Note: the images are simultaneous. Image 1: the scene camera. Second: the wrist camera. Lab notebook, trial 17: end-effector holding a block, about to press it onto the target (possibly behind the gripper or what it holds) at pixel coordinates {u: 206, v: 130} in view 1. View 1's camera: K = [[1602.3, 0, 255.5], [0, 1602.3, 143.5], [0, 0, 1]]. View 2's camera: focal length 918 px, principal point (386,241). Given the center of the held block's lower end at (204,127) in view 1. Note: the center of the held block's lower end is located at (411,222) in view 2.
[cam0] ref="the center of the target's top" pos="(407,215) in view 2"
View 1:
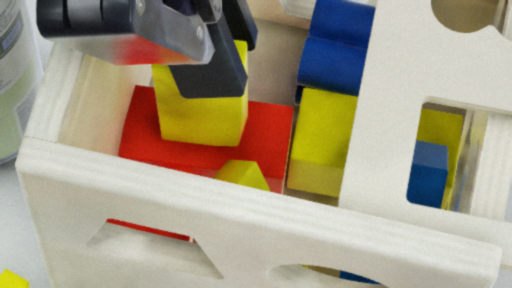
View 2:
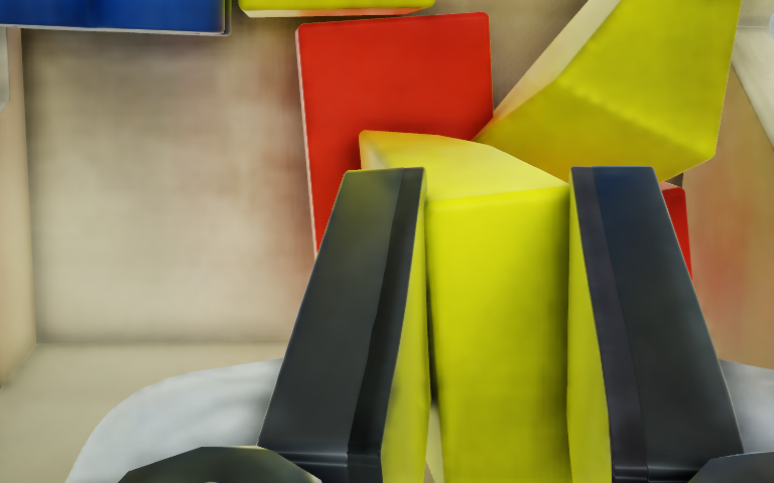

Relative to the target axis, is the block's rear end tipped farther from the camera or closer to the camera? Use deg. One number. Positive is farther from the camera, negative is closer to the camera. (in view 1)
-1
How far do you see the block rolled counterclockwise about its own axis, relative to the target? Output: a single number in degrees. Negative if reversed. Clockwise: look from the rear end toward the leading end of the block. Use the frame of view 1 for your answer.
+1
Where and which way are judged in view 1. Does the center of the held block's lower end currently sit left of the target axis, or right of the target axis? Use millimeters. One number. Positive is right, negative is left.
-1
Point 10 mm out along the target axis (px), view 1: (206,118)
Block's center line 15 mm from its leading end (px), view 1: (203,110)
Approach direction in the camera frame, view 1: [-0.02, 0.40, 0.92]
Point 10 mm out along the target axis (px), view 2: (416,228)
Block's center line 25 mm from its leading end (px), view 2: (442,261)
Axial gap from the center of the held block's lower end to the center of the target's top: 3 mm
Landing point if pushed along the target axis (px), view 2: (408,219)
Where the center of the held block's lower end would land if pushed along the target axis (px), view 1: (204,130)
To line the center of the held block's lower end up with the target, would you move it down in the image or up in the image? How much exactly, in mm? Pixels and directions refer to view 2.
1 mm up
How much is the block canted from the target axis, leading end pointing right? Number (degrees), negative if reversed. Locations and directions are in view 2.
-1
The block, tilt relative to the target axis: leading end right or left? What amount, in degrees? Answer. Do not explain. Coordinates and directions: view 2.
1° left
